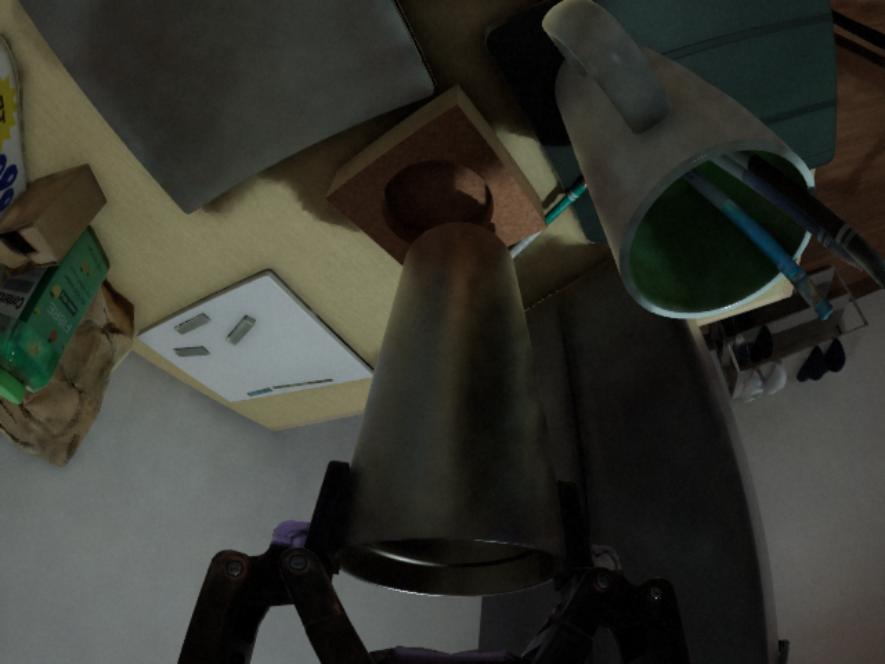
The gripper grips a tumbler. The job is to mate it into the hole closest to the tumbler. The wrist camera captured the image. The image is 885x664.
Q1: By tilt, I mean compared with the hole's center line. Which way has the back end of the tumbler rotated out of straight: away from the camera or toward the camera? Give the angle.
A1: Toward the camera, 13°
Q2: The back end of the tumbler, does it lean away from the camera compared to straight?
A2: No
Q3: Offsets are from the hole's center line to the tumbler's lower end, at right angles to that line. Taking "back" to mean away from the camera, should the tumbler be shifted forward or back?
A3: forward
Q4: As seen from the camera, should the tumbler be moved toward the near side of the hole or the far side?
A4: near
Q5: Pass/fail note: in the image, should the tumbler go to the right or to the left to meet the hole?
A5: To the left
